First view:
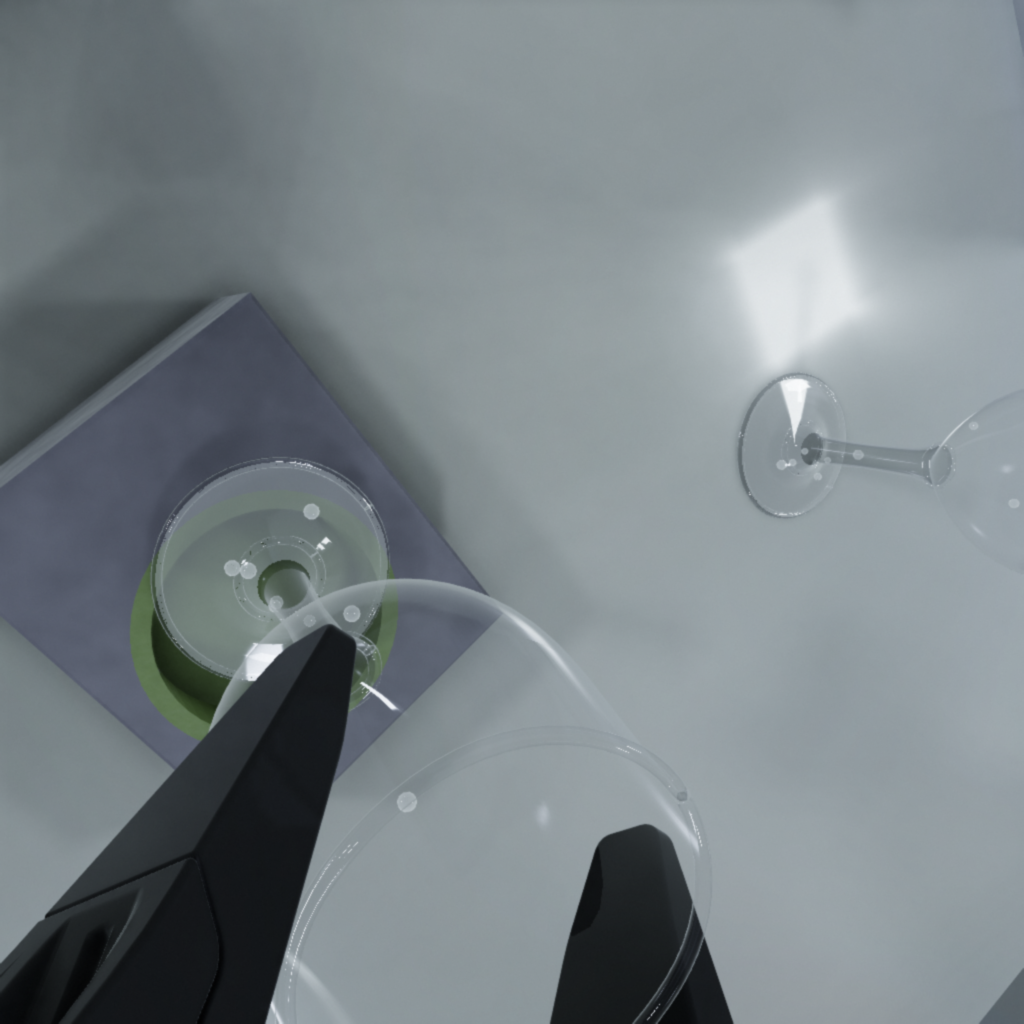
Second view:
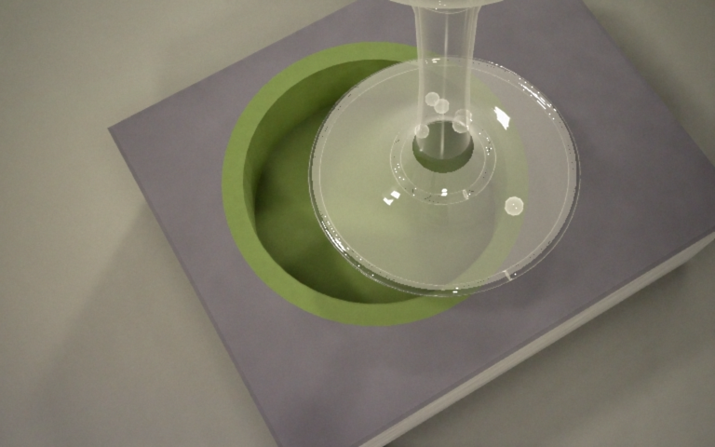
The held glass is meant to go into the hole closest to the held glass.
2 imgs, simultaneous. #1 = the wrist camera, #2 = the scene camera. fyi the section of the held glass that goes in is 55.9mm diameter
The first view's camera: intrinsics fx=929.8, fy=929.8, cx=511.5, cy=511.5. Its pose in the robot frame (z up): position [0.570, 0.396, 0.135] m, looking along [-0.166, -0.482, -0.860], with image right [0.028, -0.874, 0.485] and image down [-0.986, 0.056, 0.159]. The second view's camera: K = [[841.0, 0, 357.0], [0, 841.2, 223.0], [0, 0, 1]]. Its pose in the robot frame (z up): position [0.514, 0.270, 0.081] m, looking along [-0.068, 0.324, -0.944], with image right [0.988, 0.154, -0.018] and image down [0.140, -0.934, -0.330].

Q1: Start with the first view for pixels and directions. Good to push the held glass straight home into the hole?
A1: No. Tilt the held glass's back end 4° right and 5° toward the top of the picture, pivoting on its leading end. Shift the held glass 14 mm toward the bottom of the picture. Then slide it straight in.
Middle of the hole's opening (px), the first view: [273, 622]
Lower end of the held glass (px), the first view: [273, 569]
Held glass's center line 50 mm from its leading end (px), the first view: [325, 648]
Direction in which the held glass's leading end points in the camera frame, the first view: [-0.42, -0.25, 0.87]
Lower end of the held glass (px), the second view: [443, 172]
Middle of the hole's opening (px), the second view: [374, 175]
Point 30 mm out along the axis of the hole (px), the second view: [374, 111]
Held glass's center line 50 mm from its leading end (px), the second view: [443, 24]
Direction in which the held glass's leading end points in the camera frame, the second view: [0.09, 0.40, 0.91]
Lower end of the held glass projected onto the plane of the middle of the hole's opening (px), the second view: [441, 180]
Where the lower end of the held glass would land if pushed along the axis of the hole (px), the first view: [268, 565]
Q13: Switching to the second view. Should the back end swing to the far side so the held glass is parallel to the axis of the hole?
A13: No
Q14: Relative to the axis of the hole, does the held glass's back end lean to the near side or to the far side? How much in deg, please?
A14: Far side, 4°
